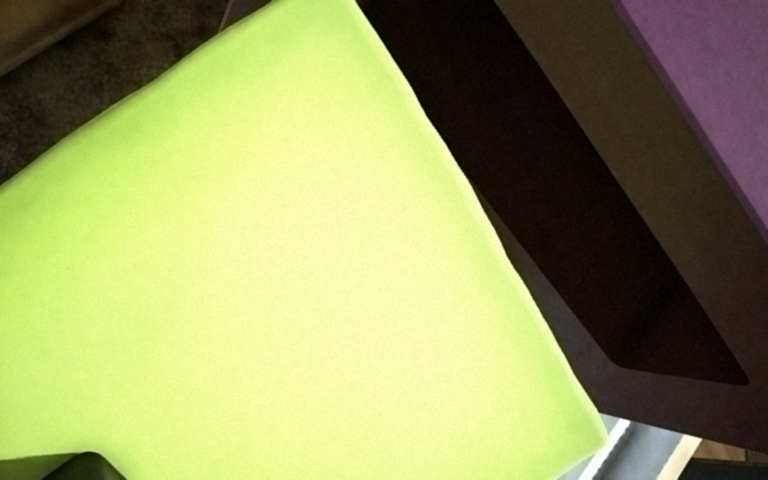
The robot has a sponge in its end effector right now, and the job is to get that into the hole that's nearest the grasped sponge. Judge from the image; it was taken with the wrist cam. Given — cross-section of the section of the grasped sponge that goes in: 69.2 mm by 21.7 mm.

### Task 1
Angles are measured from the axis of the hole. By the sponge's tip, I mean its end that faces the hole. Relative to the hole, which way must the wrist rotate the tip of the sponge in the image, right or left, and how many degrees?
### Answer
Left, 12 degrees
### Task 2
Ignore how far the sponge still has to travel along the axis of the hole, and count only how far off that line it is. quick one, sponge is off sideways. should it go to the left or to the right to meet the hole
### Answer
to the right
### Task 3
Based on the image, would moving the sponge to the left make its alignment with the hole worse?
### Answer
Yes
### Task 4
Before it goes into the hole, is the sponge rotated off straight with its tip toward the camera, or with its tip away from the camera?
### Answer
It's rotated with its tip toward the camera.
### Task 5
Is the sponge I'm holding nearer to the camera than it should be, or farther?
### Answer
It's nearer than it should be.
